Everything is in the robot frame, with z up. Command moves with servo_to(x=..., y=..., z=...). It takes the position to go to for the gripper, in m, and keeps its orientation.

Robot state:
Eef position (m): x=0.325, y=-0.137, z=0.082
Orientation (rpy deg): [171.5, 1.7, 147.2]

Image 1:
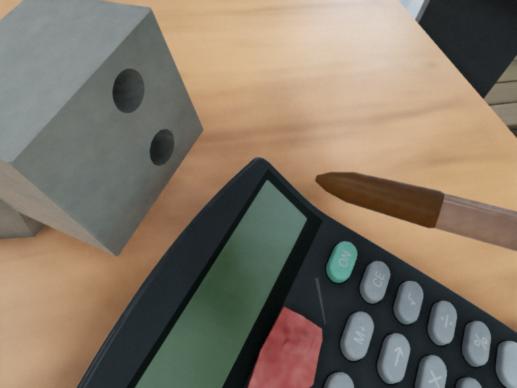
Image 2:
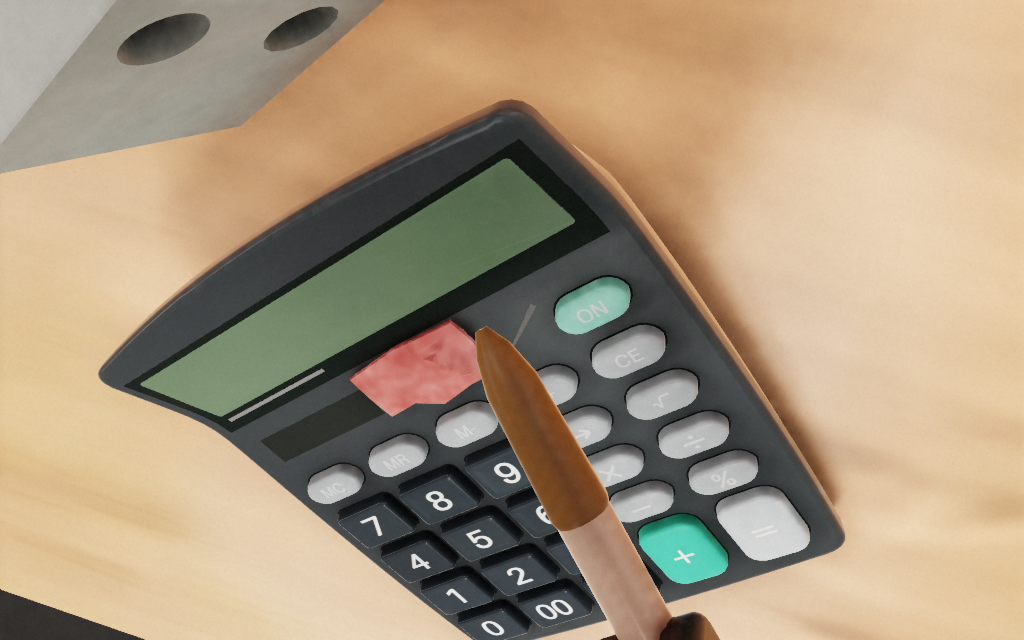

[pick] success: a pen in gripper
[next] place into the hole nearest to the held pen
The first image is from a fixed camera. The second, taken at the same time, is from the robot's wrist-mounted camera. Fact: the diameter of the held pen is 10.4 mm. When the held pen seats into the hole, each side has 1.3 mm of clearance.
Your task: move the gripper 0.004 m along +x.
servo_to(x=0.329, y=-0.137, z=0.082)
